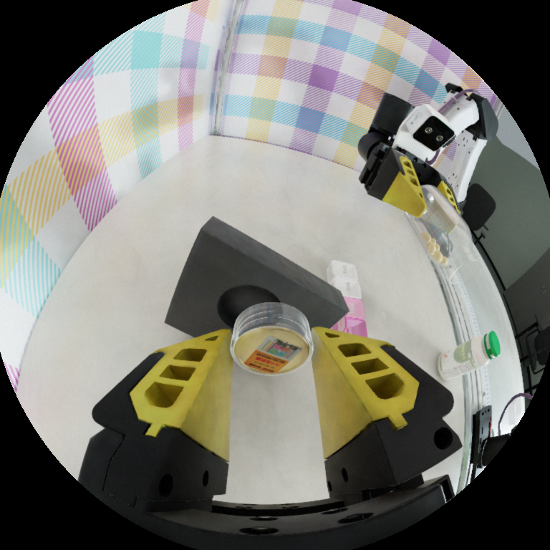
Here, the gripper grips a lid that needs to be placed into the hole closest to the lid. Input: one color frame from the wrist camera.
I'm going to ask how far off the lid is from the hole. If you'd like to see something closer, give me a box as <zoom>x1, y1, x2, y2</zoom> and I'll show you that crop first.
<zoom>190, 220, 370, 400</zoom>
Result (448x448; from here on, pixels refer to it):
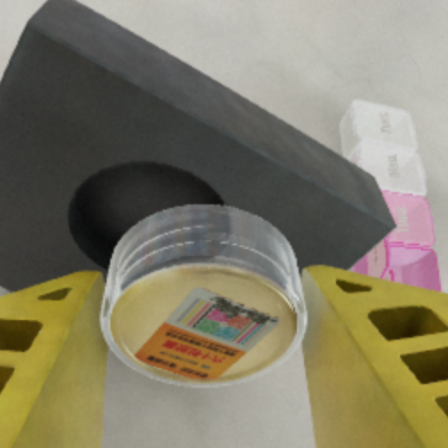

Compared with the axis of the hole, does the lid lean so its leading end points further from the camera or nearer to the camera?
further

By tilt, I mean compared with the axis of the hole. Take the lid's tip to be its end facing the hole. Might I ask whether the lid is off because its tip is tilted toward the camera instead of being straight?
No

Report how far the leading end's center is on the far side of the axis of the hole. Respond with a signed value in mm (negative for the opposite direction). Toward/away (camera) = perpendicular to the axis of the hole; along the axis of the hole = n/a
-4.4

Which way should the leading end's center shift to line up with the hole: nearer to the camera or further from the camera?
further
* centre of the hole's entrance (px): (148, 228)
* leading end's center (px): (203, 278)
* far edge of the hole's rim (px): (147, 281)
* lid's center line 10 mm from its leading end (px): (203, 314)
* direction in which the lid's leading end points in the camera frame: [-0.02, -0.47, 0.88]
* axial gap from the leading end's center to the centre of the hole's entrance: 18.7 mm
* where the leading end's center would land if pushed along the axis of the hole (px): (203, 218)
